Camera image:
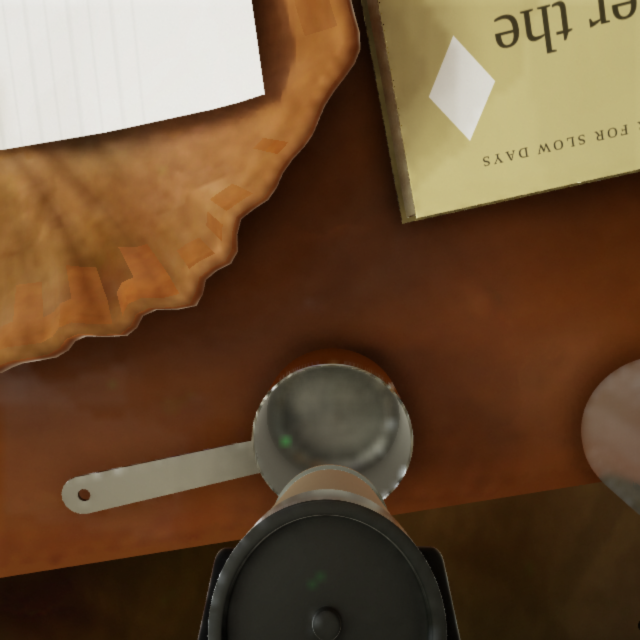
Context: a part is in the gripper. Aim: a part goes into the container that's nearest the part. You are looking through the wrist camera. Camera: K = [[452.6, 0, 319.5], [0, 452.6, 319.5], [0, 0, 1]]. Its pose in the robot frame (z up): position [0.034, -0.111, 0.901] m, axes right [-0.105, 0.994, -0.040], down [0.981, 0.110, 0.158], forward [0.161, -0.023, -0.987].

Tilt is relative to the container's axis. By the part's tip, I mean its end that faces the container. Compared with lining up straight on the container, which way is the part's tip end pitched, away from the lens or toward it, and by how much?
Away from the lens, 23°

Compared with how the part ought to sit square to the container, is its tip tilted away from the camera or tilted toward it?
Away from the camera

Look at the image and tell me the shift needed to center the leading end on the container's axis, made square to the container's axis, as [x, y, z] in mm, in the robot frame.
[-12.8, -1.4, 0.0]

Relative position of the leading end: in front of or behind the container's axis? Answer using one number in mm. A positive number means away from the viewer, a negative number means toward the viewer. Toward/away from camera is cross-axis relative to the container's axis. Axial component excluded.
12.8

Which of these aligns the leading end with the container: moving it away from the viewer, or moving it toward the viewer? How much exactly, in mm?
toward, 12.8 mm
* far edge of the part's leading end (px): [328, 591]

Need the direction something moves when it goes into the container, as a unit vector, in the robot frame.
[0.00, 0.00, -1.00]
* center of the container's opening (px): [331, 442]

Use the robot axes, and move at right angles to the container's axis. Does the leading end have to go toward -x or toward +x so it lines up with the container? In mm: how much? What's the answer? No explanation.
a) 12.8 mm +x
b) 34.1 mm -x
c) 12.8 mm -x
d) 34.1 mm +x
c
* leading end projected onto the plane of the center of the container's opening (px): [331, 477]
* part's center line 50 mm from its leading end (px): [328, 581]

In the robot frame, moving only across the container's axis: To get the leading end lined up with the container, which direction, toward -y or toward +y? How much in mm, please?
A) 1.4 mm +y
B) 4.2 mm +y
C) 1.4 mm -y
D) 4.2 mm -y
C

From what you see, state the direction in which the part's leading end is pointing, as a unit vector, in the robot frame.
[0.40, 0.03, -0.92]
